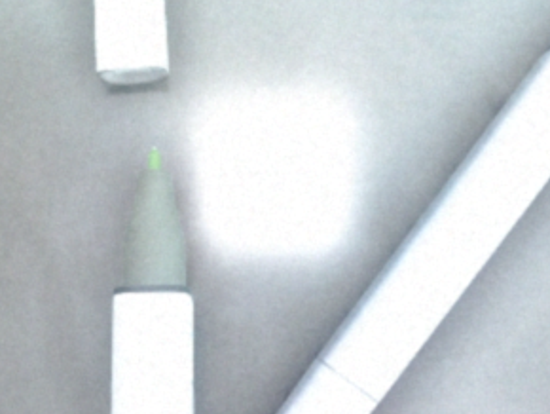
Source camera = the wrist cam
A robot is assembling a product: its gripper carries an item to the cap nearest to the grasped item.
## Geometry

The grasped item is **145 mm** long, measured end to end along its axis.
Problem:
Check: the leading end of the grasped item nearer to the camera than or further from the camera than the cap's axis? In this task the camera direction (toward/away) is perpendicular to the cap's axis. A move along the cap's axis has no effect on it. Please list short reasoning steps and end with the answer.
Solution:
Leading end at (154, 146), cap at (133, 76)
Gap along the axis ≈ 15.9 mm
Pushed straight in, it lands at (150, 63)
Its miss has a component of 12.8 px nearer to the camera
Scale that way ≈ 1.24 px/mm
Offset = 12.8 / 1.24 = 10.3 mm
=> Nearer

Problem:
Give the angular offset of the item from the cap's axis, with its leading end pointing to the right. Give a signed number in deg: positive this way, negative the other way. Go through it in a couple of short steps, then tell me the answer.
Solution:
Leading end at (154, 146)
30 mm back along its center line: (153, 296)
If it were straight, that would be at (162, 300)
The difference has a component of 8.4 px to the left
At about 5.23 px/mm, that's 8.4 / 5.23 = 1.6 mm
Its rear end leans asin(1.6 / 30) = 3° that way, so its leading end points to the right
=> 3

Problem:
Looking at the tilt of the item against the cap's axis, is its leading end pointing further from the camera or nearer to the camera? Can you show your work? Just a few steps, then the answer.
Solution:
If it were straight, the item would be seen about 82° from end-on
It's seen about 66° from end-on
Its rear end leans 82 - 66 = 16° nearer to the camera, so its leading end points further from the camera
=> Further

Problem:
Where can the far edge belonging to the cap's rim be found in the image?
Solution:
(134, 83)

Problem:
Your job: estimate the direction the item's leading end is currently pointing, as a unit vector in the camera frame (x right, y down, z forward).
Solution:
[0.00, -0.98, 0.22]

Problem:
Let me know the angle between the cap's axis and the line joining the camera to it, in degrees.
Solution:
77°

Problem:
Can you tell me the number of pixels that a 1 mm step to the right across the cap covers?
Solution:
4.8

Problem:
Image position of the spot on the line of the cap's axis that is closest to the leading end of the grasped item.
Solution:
(137, 154)
